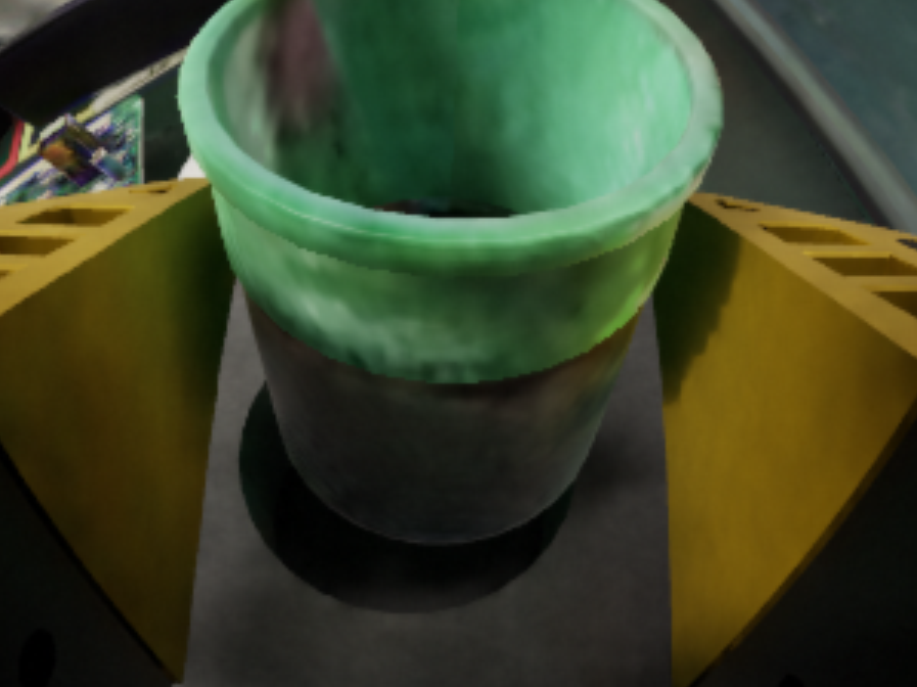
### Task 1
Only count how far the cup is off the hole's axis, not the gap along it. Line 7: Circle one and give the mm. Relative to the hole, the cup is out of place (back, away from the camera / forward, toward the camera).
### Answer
Back, away from the camera, 10.1 mm

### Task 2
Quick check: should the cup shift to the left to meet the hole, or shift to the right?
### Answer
It should shift to the left.

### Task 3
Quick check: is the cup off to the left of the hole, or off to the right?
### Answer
It's off to the right.

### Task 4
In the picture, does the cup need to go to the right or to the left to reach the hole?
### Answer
It needs to go to the left.
